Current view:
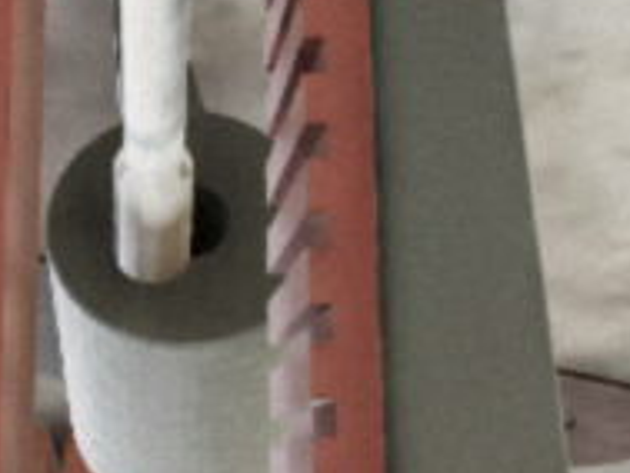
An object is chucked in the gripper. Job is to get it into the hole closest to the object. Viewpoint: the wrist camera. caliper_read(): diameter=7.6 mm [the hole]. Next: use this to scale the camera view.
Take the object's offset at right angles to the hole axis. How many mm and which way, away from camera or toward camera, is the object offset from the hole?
4 mm toward the camera.

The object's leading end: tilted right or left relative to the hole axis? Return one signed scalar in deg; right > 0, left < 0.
-1.5

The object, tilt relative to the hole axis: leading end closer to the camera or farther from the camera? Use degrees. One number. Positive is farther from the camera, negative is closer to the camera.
-7.3

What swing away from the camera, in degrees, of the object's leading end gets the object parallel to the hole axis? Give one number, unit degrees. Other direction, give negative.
7.3
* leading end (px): (152, 254)
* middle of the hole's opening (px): (183, 219)
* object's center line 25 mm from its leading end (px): (155, 30)
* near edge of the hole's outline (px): (184, 259)
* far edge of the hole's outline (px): (182, 181)
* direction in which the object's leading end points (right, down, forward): [0.00, 0.72, 0.70]
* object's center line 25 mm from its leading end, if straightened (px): (146, 64)
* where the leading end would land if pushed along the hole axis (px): (153, 264)
